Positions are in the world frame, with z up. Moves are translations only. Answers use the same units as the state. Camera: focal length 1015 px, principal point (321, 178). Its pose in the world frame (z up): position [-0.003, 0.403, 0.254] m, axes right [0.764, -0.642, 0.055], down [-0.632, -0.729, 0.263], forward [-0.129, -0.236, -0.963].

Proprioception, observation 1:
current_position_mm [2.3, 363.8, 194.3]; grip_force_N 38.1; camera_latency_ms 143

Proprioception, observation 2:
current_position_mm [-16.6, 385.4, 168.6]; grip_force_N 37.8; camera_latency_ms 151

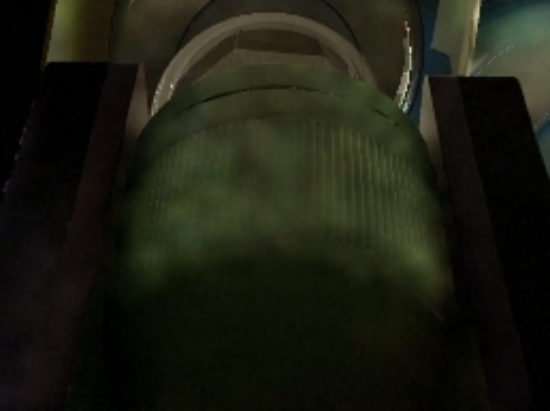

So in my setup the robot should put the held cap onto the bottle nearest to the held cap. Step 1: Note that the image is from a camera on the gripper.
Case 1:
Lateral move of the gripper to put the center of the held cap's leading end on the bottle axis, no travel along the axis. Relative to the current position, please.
[-0.4, 0.8, 0.0]
